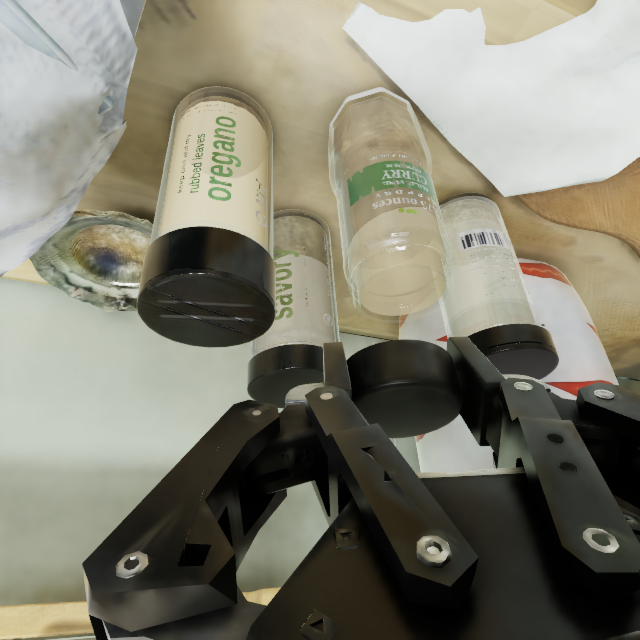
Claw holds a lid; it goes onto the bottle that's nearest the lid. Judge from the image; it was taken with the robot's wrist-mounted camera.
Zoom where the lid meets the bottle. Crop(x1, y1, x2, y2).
crop(250, 200, 510, 460)
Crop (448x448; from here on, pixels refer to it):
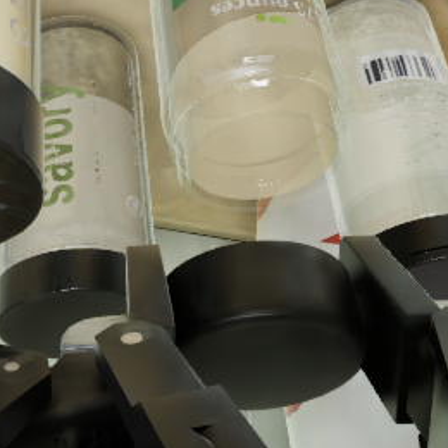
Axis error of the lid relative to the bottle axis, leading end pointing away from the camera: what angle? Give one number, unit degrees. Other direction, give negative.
6
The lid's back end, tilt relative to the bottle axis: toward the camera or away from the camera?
toward
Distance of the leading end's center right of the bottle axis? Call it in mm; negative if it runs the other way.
-7.2
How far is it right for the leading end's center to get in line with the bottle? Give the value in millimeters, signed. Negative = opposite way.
7.2
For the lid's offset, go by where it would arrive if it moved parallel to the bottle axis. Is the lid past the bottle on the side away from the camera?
Yes
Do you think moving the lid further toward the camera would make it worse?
No
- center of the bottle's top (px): [264, 166]
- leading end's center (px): [251, 296]
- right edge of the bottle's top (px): [352, 150]
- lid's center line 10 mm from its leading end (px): [258, 338]
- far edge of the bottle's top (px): [270, 210]
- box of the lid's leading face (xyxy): [154, 238, 350, 344]
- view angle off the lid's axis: 59°
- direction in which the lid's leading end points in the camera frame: [-0.03, -0.78, 0.62]
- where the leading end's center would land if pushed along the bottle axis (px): [235, 194]
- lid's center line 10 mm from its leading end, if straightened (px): [258, 341]
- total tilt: 6°
